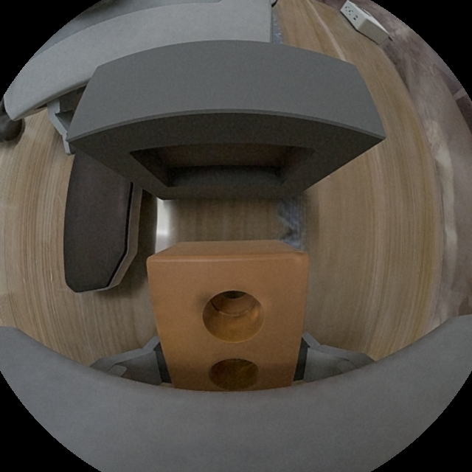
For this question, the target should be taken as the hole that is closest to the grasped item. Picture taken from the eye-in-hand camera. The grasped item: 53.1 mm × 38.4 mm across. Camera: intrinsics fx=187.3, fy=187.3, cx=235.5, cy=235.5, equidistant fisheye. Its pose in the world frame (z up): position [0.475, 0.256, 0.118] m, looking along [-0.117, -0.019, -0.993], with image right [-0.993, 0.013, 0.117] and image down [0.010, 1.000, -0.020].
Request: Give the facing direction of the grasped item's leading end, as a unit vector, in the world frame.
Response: [0.02, -0.99, 0.11]

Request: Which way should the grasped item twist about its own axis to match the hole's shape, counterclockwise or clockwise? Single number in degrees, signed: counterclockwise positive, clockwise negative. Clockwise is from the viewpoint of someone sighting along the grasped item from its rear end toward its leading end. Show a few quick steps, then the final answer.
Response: Across its leading end, its midline runs from (164, 247) to (292, 244)
Matched to the hole, that would run from (164, 247) to (291, 244)
So it's rolled about 1° counterclockwise
Final answer: -1

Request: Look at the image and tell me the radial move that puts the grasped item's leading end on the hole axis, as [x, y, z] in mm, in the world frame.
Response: [2.4, 0.0, 8.5]

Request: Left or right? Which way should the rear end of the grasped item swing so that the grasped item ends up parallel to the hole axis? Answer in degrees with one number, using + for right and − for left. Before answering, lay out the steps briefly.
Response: Leading end at (228, 246)
50 mm back along its center line: (231, 348)
If it were straight, that would be at (230, 355)
The difference has a component of 1.7 px right
At about 2.14 px/mm, that's 1.7 / 2.14 = 0.8 mm
Its rear end leans asin(0.8 / 50) = 1° that way, so its leading end points left
Final answer: -1

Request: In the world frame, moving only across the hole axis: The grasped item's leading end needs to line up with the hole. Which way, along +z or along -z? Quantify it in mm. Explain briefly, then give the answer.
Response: Move right ≈ -1.9 mm, along [-1.00, 0.00, 0.06]
Move to the far side ≈ -8.6 mm, along [-0.06, 0.00, -1.00]
z: -1.9 × 0.06 + -8.6 × -1.0 = 8.5 mm
Final answer: +z, 8.5 mm

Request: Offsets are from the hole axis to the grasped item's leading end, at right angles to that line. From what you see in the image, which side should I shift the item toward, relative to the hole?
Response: The left

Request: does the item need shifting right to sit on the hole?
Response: no

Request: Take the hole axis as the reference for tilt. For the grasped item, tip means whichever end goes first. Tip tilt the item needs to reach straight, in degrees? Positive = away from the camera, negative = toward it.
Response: +6°

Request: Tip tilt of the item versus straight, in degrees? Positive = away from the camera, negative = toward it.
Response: -6°

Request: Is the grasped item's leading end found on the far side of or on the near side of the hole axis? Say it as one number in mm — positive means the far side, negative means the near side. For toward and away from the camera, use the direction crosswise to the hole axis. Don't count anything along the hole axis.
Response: 8.6

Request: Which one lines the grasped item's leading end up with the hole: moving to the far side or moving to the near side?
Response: near side

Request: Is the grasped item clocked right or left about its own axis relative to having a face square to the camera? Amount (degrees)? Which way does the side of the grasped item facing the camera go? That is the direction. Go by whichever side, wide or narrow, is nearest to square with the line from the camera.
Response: left, 1 degree

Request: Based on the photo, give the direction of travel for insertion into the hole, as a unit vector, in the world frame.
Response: [0.00, -1.00, 0.00]
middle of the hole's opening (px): (222, 169)
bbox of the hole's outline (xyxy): [127, 149, 317, 187]
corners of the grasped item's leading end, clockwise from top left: (144, 256), (177, 241), (280, 239), (311, 252)
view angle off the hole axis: 69 degrees
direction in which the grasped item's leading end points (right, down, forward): [-0.02, -1.00, -0.09]
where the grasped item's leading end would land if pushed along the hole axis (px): (227, 177)
